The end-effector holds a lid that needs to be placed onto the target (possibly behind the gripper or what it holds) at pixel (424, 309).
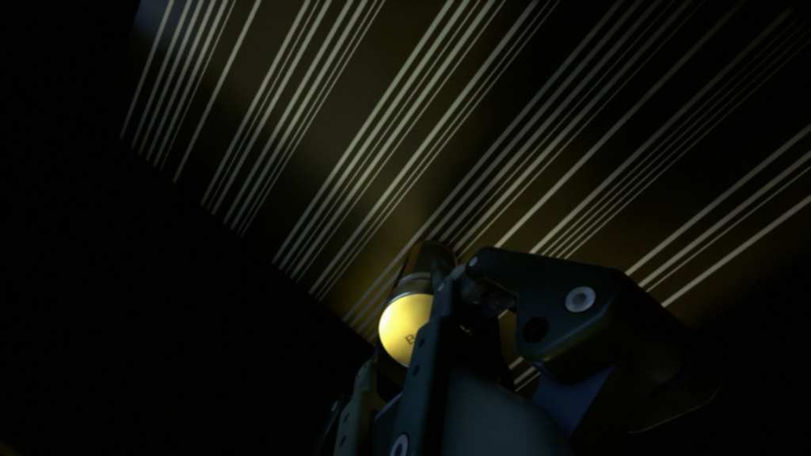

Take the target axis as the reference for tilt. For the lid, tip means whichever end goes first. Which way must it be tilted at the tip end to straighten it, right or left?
right

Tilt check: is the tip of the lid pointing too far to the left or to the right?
left
